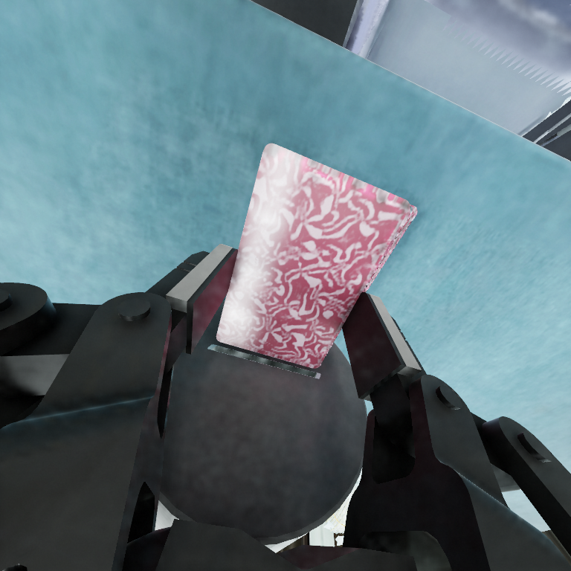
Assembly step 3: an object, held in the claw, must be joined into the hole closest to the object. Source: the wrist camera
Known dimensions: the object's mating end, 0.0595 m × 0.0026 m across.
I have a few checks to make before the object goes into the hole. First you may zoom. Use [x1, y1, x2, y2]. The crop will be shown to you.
[60, 50, 400, 390]
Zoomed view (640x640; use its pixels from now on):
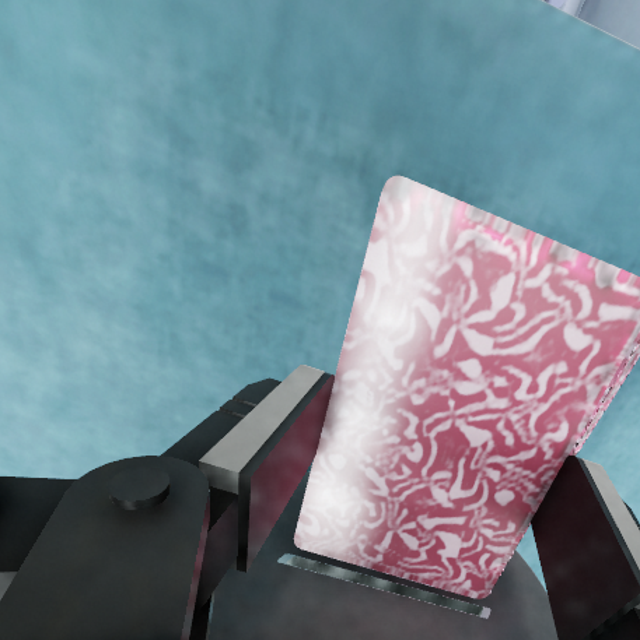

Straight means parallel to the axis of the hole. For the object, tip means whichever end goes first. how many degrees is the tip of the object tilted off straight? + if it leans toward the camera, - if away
+5°

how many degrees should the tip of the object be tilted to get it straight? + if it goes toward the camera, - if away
-5°

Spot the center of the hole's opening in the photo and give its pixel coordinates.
(389, 586)

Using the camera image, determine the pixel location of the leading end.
(393, 575)

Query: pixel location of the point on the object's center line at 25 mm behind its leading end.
(422, 506)

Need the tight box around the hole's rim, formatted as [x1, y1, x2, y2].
[286, 554, 484, 617]

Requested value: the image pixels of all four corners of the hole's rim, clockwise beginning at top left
(291, 554), (483, 607), (484, 617), (286, 563)

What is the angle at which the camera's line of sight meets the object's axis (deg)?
47

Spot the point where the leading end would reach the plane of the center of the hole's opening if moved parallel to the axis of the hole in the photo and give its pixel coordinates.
(388, 586)

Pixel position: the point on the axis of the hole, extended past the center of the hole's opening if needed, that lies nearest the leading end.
(394, 575)

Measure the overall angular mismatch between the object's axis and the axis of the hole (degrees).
5
